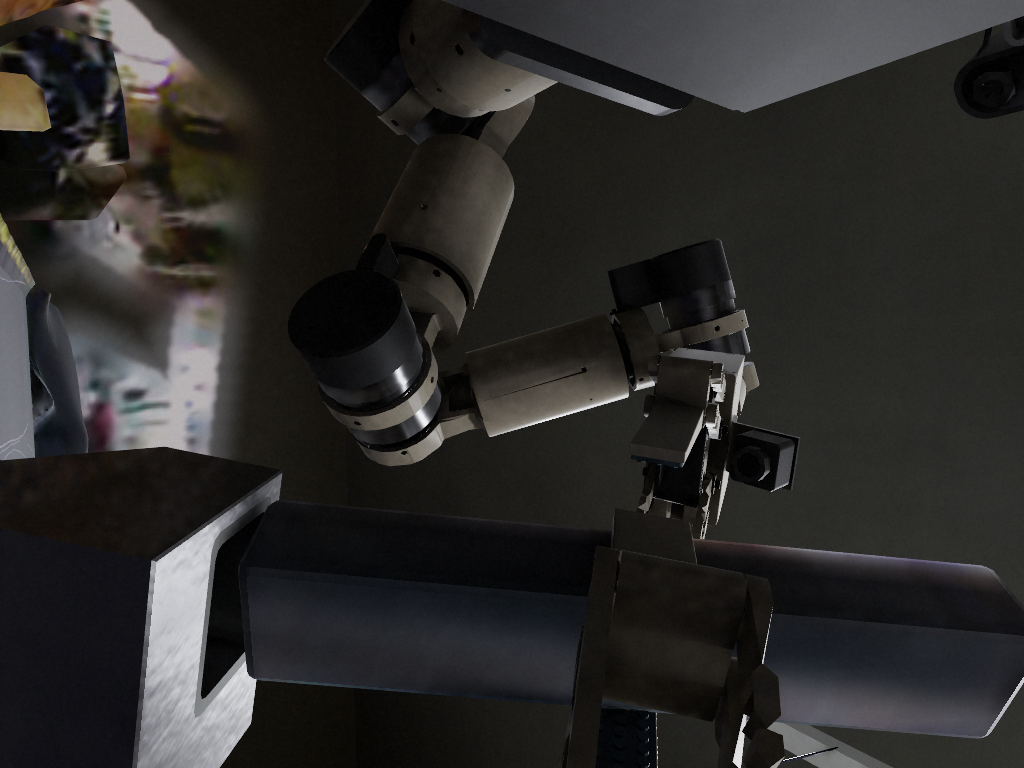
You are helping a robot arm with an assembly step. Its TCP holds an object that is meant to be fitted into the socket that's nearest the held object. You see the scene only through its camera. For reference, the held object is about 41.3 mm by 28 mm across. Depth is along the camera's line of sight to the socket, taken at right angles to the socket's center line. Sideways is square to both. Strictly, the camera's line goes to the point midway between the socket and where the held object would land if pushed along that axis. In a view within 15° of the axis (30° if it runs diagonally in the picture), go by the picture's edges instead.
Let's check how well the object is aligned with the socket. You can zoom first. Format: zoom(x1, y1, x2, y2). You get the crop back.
zoom(180, 248, 700, 768)
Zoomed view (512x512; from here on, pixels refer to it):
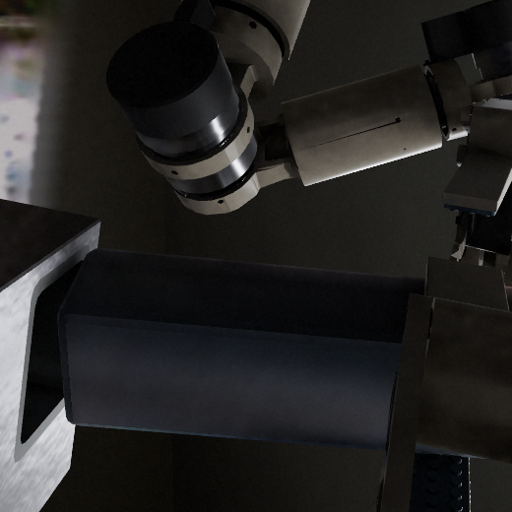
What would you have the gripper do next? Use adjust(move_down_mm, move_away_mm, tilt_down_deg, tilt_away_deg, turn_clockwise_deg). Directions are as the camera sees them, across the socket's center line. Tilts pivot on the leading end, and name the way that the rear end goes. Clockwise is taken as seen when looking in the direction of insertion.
adjust(4.4, -1.3, 7, -4, 18)
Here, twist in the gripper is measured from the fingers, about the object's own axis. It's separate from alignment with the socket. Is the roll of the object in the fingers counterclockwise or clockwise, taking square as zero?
counterclockwise
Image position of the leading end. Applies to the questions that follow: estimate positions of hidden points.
[74, 334]
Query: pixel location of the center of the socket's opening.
[54, 347]
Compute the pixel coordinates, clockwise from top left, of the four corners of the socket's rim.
[36, 295], [86, 256], [69, 390], [19, 449]
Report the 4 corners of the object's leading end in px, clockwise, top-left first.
[86, 246], [92, 351], [62, 425], [53, 313]
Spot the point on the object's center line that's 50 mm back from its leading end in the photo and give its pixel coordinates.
[258, 350]
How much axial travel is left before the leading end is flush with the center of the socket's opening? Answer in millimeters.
3.8 mm
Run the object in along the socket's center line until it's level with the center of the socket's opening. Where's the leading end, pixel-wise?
[61, 331]
